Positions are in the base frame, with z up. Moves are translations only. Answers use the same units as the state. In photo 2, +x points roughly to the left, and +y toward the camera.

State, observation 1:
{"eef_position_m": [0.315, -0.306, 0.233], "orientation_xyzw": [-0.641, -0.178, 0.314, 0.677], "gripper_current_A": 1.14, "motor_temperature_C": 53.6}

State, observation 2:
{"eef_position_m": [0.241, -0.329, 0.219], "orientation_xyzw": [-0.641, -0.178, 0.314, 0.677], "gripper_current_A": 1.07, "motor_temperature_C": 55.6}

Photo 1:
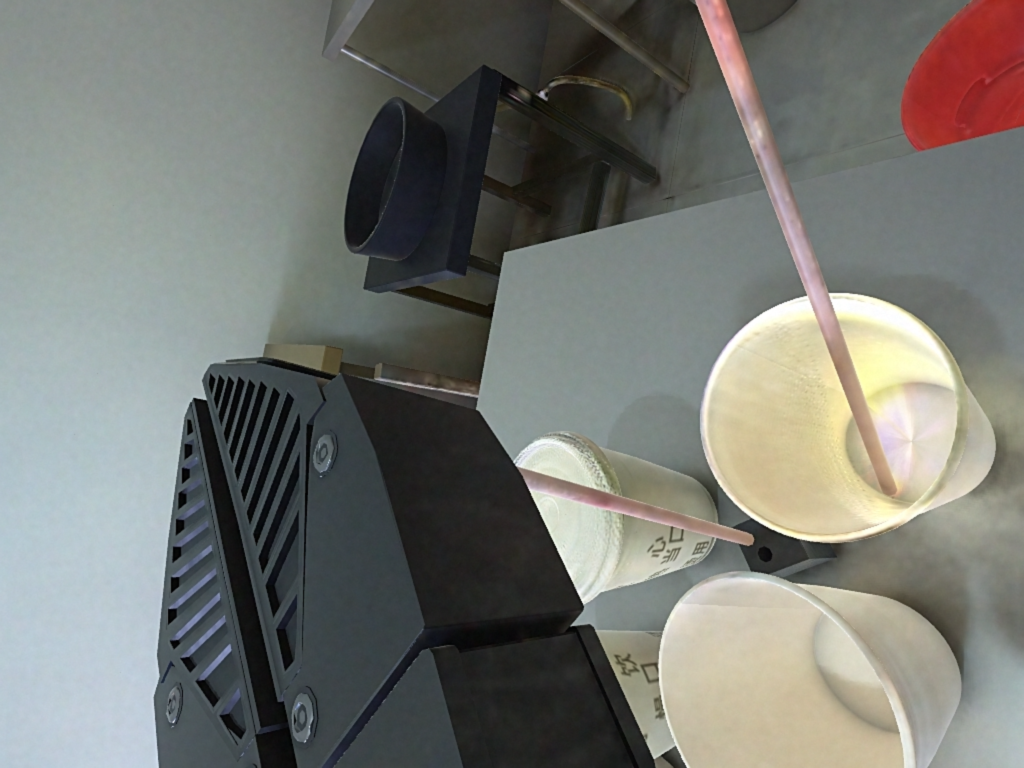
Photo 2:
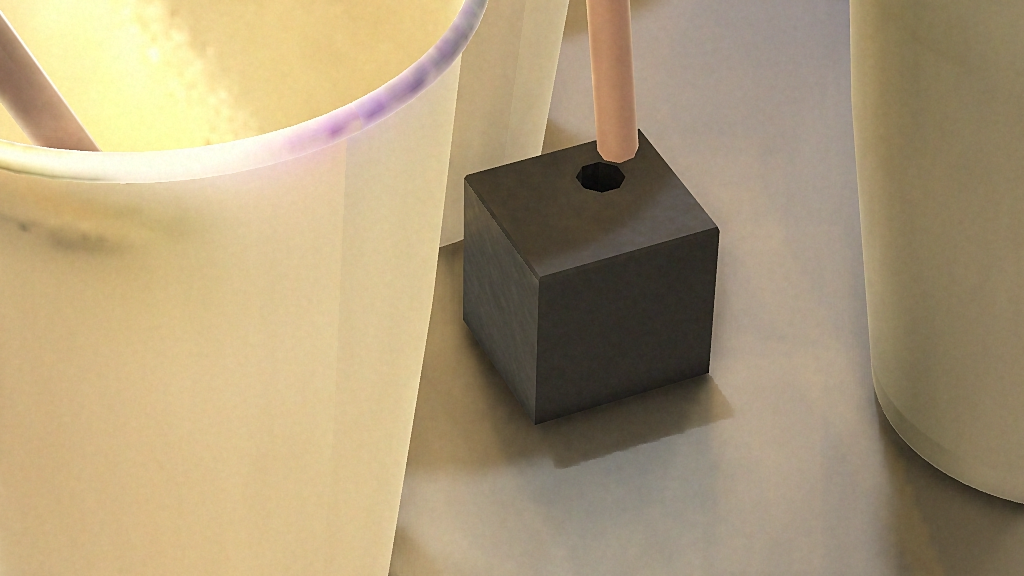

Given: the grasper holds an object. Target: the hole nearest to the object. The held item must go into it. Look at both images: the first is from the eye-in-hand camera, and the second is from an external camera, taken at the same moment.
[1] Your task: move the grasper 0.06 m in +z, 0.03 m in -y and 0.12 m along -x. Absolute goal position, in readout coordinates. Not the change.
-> [0.121, -0.359, 0.279]

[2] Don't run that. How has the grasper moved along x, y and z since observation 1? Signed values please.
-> [-0.074, -0.023, -0.014]

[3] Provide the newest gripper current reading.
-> 1.07 A

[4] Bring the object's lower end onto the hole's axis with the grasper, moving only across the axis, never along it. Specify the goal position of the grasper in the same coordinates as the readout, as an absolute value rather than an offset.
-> [0.242, -0.336, 0.219]
